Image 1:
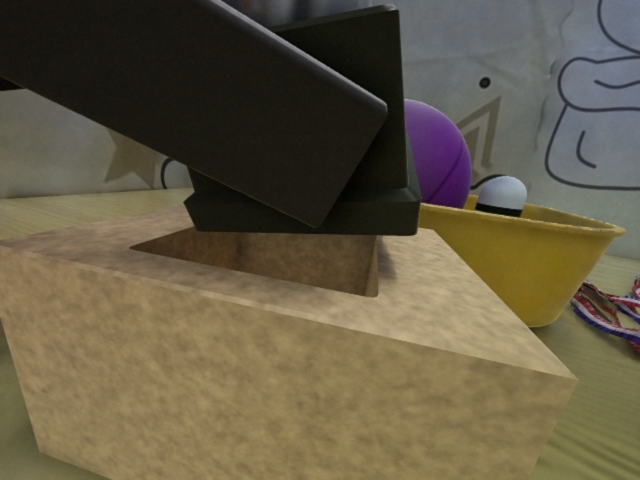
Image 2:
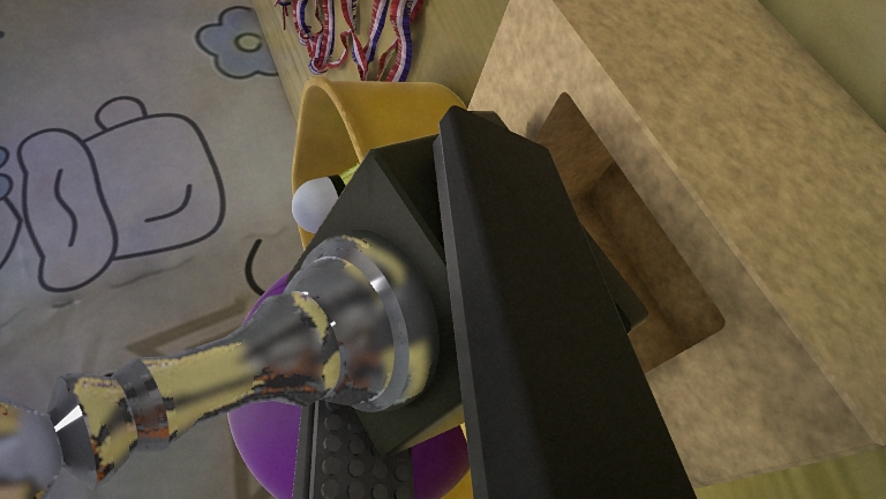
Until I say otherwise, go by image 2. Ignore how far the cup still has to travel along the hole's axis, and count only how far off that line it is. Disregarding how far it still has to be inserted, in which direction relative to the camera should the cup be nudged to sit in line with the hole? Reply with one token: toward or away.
toward
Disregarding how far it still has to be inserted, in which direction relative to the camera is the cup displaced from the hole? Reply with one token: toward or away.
away
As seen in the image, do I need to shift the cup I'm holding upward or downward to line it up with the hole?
downward
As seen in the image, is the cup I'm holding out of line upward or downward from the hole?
upward
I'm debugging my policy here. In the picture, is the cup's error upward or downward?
Upward
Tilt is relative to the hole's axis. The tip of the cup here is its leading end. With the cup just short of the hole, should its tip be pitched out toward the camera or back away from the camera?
Out toward the camera
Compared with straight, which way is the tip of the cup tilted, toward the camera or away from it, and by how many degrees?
Away from the camera, 23°
